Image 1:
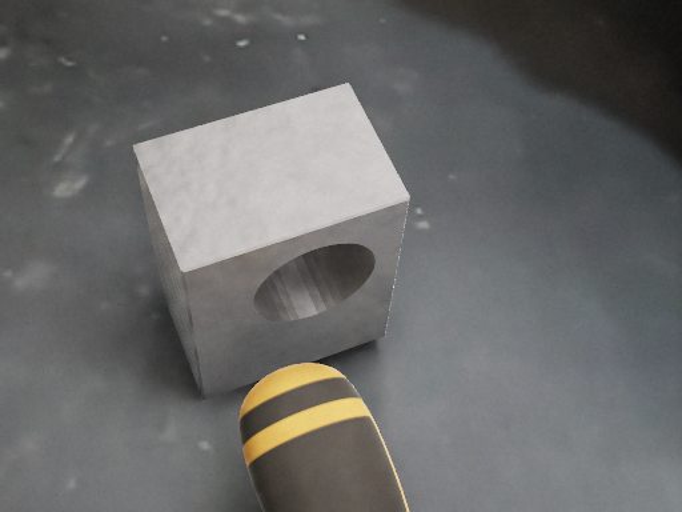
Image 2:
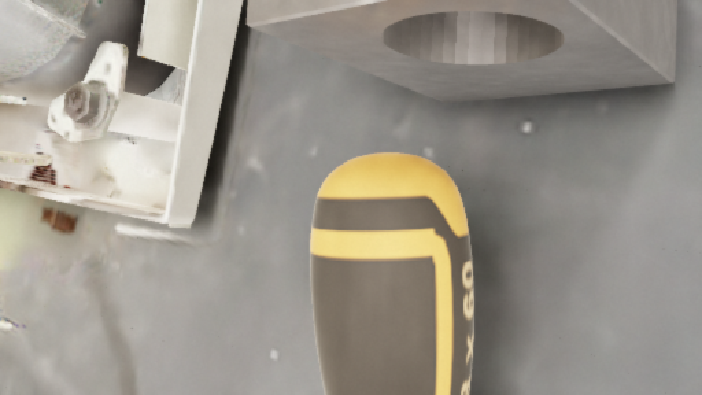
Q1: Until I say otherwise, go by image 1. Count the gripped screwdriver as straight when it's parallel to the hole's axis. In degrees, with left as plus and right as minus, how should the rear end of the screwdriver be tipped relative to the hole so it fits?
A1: -2°
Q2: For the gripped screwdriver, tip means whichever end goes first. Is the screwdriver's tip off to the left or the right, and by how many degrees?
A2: The right, 2°
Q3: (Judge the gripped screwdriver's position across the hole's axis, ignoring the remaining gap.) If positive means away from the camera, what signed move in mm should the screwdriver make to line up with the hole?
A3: +5 mm
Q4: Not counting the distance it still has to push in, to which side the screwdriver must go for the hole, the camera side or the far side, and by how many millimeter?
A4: To the far side, 5 mm.
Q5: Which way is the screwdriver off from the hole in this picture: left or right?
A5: left
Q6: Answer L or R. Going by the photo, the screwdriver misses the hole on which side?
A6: L
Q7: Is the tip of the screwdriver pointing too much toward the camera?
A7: Yes
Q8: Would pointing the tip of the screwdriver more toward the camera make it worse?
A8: Yes
